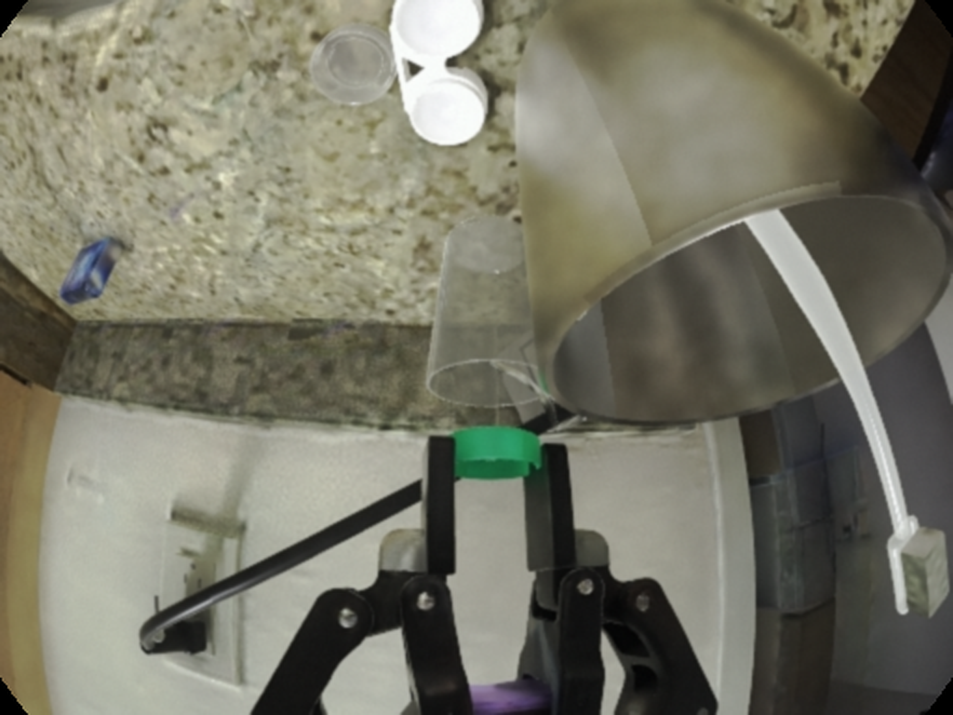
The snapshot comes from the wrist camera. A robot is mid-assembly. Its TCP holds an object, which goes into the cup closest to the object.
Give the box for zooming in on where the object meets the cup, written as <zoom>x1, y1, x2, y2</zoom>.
<zoom>240, 80, 650, 490</zoom>
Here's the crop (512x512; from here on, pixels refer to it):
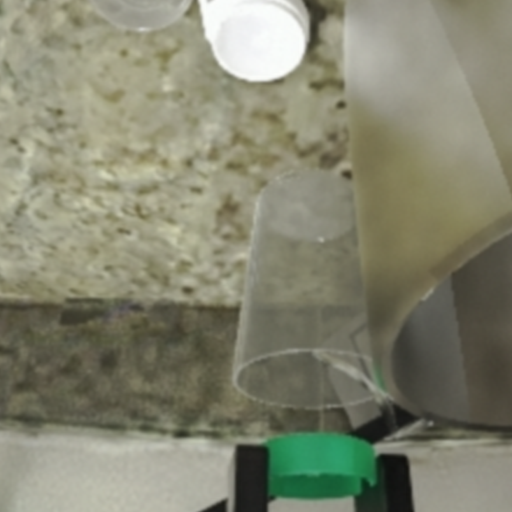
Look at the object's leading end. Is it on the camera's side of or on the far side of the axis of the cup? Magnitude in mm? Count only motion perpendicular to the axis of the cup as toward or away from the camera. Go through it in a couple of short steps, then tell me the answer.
Leading end at [314, 451], cup at [313, 383]
Gap along the axis ≈ 30.0 mm
Pushed straight in, it lands at [313, 342]
Its miss has a component of 41.0 px towards the camera
Scale that way ≈ 1.32 px/mm
Offset = 41.0 / 1.32 = 31.1 mm
So: 31.1 mm to the camera's side
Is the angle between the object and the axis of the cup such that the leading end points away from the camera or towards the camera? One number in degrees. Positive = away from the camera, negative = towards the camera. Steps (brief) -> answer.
If it were straight, the object would be seen about 77° from end-on
It's seen about 73° from end-on
Its tail end leans 77 - 73 = 4° towards the camera, so its leading end points away from the camera
So: 4
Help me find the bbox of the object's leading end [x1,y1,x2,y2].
[253, 431, 375, 467]
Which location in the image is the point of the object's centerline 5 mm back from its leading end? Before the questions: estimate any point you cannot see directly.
[314, 470]
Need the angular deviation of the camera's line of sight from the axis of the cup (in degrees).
69
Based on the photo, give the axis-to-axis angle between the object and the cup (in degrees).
4
